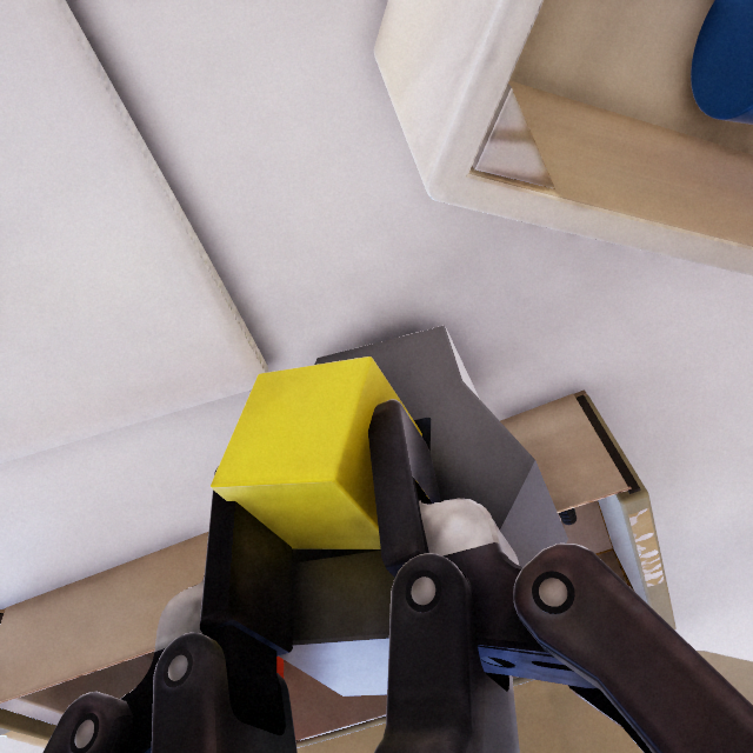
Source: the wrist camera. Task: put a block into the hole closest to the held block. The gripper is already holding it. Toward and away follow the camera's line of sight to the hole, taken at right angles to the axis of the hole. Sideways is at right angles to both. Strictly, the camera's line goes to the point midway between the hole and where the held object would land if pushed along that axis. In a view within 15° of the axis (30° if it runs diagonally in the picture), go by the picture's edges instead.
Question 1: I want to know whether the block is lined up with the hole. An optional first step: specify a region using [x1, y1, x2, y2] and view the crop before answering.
[180, 390, 450, 660]
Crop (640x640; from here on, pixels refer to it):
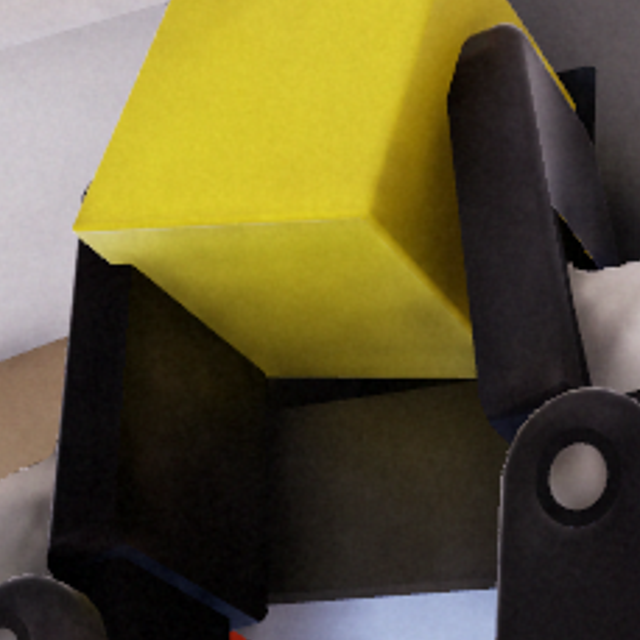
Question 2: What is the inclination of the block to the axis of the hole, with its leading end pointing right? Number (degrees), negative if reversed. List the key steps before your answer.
Leading end at (415, 239)
20 mm back along its center line: (317, 129)
If it were straight, that would be at (321, 129)
The difference has a component of 2.9 px left
At about 11.22 px/mm, that's 2.9 / 11.22 = 0.3 mm
Its rear end leans asin(0.3 / 20) = 1° that way, so its leading end points right
=> 1
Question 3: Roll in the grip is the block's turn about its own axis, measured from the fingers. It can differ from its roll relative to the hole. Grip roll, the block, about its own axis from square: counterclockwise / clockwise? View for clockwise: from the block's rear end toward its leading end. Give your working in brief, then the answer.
Across its leading end, its midline runs from (376, 383) to (449, 113)
Square in the fingers, that would run from (429, 375) to (404, 123)
So it's rolled about 21° clockwise
=> Clockwise
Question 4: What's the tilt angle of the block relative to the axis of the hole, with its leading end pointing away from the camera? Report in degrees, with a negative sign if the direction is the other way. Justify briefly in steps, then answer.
If it were straight, the block would be seen about 40° from end-on
It's seen about 41° from end-on
Its rear end leans 41 - 40 = 1° away from the camera, so its leading end points towards the camera
=> -1
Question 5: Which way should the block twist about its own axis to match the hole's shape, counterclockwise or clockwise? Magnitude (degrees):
9 degrees counterclockwise
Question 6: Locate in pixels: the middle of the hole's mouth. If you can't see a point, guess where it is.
(436, 231)
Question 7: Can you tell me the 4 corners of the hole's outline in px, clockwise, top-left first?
(313, 122), (595, 65), (592, 369), (264, 410)
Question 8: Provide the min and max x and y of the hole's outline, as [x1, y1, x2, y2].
[264, 65, 595, 410]
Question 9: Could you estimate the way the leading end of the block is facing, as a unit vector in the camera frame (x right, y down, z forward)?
[0.42, 0.62, 0.66]
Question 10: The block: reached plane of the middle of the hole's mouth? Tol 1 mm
Yes
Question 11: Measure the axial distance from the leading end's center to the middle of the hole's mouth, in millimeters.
1.0
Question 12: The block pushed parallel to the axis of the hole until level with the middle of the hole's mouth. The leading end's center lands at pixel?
(419, 244)
